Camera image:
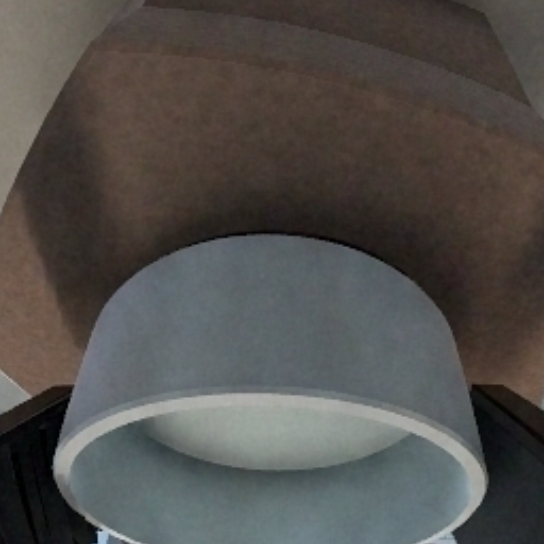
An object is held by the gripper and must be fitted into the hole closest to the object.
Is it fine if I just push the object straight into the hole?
Not yet. Shift the object 7.6 mm away from the camera. Then push it straight in.
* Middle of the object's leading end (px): [272, 379]
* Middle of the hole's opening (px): [273, 369]
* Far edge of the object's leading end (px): [271, 461]
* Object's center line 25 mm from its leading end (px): [267, 503]
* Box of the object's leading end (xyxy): [94, 230, 453, 461]
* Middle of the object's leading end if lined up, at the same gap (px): [272, 401]
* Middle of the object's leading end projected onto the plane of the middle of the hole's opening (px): [273, 346]
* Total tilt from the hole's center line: 2°
